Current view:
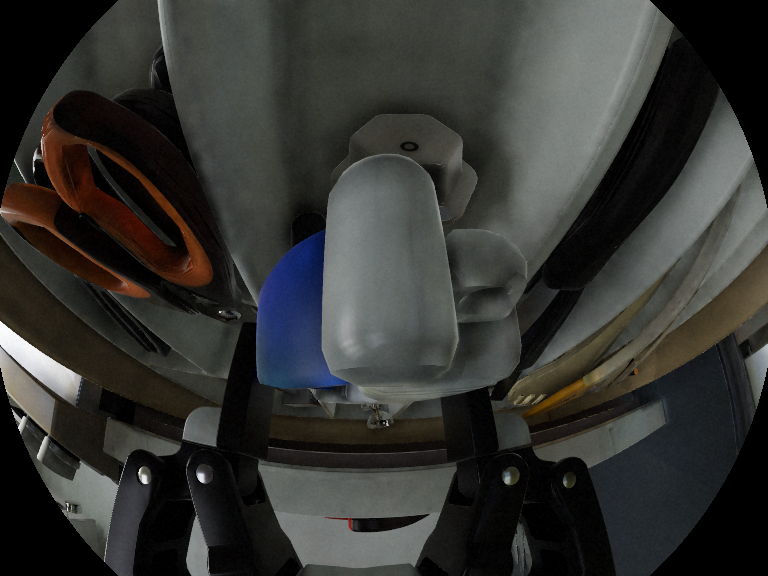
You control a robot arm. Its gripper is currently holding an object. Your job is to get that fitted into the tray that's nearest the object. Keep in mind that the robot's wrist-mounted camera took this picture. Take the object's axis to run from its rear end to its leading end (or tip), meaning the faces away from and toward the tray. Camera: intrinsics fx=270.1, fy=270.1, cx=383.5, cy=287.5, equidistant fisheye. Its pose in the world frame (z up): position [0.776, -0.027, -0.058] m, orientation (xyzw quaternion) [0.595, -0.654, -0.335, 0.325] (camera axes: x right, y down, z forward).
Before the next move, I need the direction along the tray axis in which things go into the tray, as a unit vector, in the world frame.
[0.00, 0.00, -1.00]
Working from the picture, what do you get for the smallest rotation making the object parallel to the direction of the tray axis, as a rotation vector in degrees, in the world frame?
[2, 8, 0]
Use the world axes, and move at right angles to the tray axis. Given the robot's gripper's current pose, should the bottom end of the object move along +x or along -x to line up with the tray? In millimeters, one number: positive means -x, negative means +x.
+5.9
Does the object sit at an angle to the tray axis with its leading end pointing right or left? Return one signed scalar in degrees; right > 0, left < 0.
+1
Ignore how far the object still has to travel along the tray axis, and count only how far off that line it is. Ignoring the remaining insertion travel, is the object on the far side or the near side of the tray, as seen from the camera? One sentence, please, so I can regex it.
It is on the near side.
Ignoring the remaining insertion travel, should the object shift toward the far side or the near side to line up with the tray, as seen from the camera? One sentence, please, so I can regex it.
It should shift toward the far side.
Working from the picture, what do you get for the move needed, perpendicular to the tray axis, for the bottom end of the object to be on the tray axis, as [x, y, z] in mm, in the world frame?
[-5.9, -7.3, 0.0]
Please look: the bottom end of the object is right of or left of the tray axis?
Left
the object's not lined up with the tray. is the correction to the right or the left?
to the right
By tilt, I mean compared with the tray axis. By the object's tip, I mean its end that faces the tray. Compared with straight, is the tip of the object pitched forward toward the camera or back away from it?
The tip is pitched forward toward the camera.
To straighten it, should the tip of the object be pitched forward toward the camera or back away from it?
The tip should be pitched back away from the camera.
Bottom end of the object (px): [357, 330]
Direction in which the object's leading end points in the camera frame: [0.00, -0.90, 0.44]
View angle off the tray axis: 59°
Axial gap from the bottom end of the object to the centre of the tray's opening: 12.5 mm
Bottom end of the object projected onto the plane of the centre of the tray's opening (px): [358, 299]
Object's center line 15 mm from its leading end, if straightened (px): [357, 374]
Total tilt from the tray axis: 9°
